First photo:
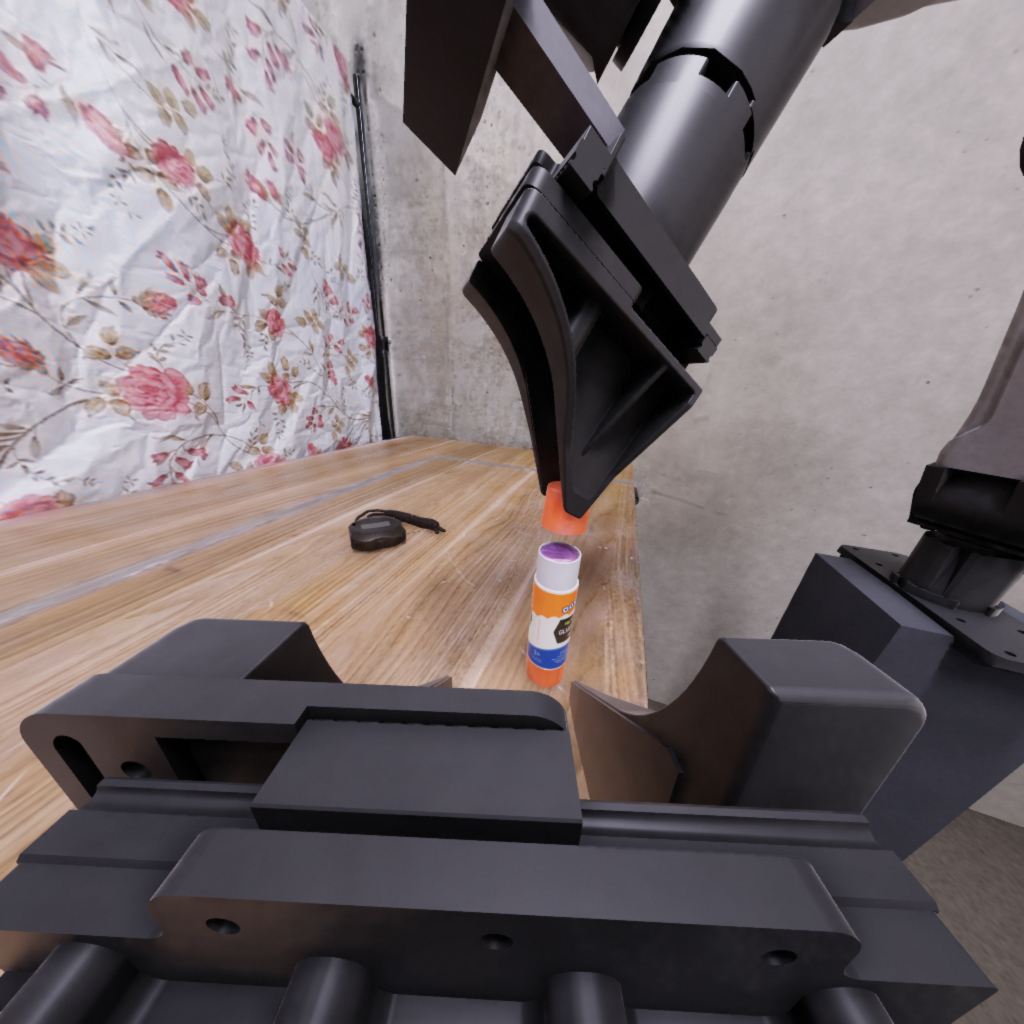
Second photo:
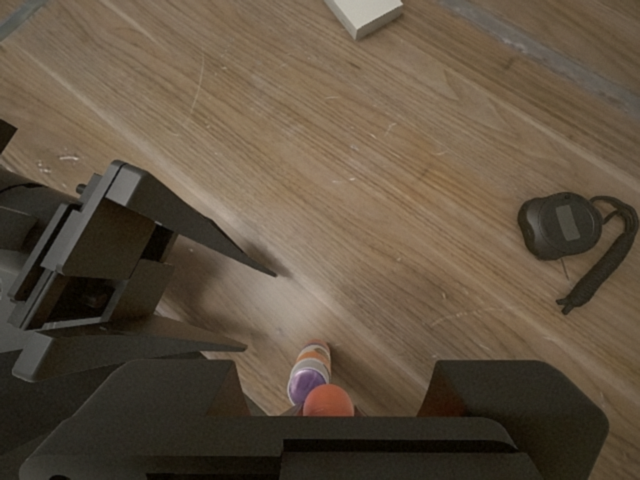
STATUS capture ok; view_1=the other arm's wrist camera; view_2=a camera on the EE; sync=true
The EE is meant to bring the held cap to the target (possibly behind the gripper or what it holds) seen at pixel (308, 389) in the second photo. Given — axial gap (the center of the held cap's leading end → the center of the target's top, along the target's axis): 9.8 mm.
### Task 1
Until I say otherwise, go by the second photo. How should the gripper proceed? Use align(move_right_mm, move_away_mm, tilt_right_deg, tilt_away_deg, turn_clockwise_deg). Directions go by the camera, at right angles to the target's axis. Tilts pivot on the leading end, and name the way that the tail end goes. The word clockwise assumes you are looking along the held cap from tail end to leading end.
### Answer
align(-12.6, -5.8, -1, -4, 0)
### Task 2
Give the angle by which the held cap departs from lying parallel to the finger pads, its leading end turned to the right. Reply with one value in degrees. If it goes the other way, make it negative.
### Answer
0
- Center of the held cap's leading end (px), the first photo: x=562, y=526
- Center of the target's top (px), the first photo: x=559, y=551
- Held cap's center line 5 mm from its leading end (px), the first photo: x=564, y=518
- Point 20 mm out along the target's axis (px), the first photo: x=563, y=520
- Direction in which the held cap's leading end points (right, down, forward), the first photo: [-0.12, 0.93, 0.35]
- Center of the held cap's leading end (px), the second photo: x=328, y=409
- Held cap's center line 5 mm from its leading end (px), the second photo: x=328, y=414
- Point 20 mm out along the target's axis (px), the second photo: x=305, y=402
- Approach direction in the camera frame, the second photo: [0.03, 0.18, 0.98]
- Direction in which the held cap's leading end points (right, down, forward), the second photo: [0.02, 0.10, 0.99]
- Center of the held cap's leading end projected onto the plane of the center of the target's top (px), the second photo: x=328, y=402
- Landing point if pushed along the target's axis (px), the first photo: x=561, y=540
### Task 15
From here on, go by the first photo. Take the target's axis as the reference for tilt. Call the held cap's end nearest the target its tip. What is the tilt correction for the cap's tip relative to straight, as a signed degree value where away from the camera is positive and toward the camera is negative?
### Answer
+3°
